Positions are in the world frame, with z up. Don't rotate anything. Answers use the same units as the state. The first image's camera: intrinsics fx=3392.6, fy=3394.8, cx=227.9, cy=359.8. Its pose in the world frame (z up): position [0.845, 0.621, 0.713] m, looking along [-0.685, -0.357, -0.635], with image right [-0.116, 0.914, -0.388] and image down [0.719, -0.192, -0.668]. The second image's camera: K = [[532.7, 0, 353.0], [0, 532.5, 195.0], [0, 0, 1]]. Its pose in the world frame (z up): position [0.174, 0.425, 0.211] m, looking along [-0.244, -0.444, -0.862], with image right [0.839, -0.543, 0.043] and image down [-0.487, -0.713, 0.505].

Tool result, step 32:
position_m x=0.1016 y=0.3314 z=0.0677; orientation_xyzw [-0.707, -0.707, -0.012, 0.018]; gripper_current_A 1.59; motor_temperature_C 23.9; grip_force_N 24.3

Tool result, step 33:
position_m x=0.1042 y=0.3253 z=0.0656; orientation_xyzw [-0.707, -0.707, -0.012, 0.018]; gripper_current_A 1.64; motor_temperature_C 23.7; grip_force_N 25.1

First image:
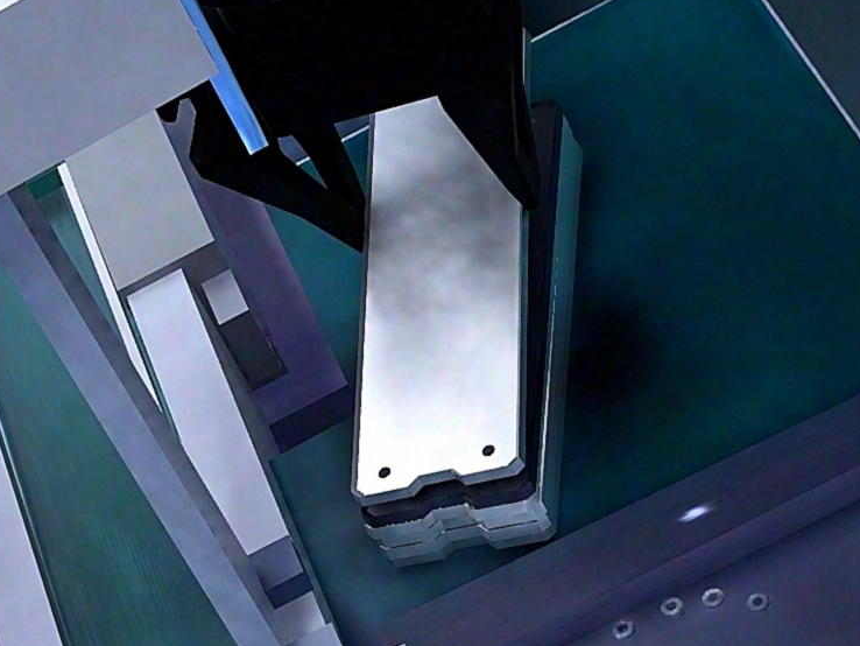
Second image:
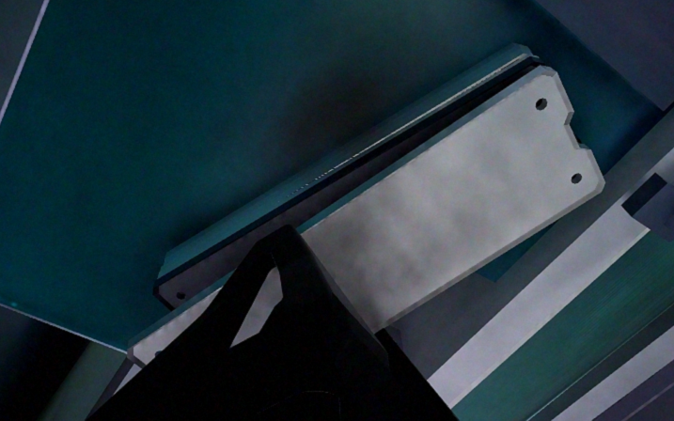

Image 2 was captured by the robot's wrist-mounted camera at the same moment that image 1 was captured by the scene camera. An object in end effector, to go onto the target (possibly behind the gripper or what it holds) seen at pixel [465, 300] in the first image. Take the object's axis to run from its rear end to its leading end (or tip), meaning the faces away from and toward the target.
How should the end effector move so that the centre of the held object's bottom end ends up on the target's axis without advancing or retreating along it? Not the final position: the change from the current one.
x=-0.0002 y=-0.0008 z=0.0000
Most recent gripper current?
1.64 A
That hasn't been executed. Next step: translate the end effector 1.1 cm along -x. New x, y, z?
x=0.0932 y=0.3253 z=0.0656
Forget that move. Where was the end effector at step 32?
x=0.1016 y=0.3314 z=0.0677
